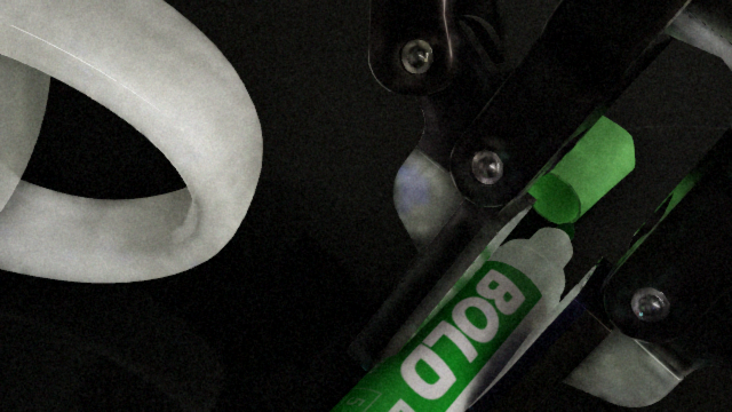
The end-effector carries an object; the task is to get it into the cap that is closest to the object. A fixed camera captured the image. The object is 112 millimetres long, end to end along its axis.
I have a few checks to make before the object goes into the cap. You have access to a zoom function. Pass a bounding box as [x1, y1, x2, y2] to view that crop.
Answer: [482, 110, 732, 360]
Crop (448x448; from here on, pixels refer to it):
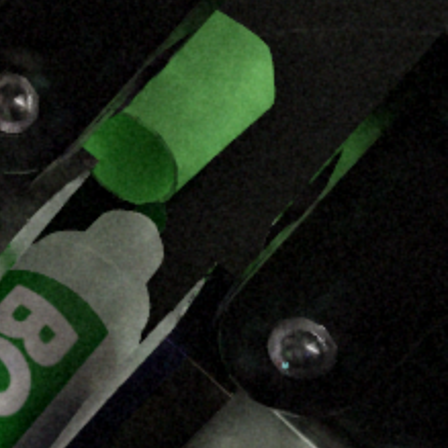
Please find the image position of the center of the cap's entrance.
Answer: (126, 157)
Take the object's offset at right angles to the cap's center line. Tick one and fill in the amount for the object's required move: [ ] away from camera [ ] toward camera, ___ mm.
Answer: Away from camera, 4 mm
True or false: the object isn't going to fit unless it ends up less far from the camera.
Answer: False
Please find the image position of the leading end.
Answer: (160, 206)
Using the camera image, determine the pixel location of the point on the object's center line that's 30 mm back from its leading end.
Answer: (42, 338)
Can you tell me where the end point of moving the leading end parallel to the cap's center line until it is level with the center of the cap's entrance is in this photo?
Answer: (182, 181)
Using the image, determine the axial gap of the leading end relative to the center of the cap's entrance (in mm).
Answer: 5 mm
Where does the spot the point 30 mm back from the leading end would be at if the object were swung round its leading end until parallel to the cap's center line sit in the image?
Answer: (23, 358)
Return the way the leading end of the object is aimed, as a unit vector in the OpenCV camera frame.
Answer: [0.61, -0.47, 0.64]
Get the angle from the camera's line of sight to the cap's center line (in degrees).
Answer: 49.1°
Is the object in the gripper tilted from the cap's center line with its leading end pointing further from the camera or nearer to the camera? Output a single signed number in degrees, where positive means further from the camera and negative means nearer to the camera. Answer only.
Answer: 9.6
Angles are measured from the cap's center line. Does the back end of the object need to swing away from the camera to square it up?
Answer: Yes
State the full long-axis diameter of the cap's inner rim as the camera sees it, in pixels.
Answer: 107 px
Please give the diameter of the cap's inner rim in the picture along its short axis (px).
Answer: 70 px
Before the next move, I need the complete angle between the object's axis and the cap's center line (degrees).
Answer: 9.6°
